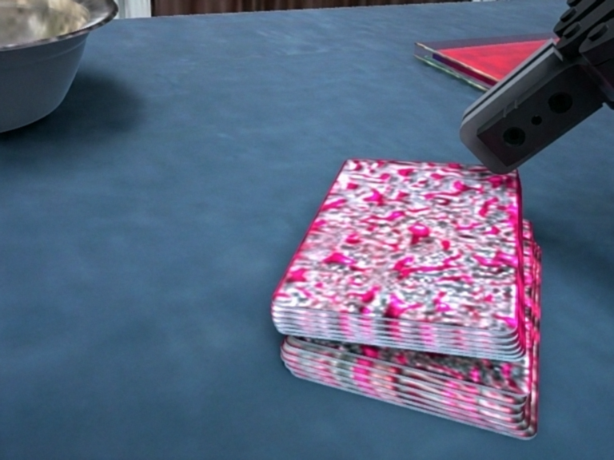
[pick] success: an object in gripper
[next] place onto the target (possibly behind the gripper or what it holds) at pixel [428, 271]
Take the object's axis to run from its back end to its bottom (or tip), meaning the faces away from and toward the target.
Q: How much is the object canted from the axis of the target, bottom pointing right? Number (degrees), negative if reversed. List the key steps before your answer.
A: Bottom at (415, 247)
10 mm back along its center line: (415, 216)
If it were straight, that would be at (420, 216)
The difference has a component of 4.7 px left
At about 3.63 px/mm, that's 4.7 / 3.63 = 1.3 mm
Its back end leans asin(1.3 / 10) = 7° that way, so its bottom points right
Answer: 7

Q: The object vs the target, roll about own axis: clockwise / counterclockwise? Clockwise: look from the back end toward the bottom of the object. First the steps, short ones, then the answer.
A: Across its bottom, its midline runs from (315, 239) to (523, 255)
Matched to the target, that would run from (316, 237) to (523, 258)
So it's rolled about 2° counterclockwise
Answer: Counterclockwise
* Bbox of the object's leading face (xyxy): [270, 175, 526, 363]
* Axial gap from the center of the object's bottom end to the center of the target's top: 7.5 mm
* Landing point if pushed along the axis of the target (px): (411, 268)
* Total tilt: 7°
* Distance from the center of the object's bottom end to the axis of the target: 4.9 mm
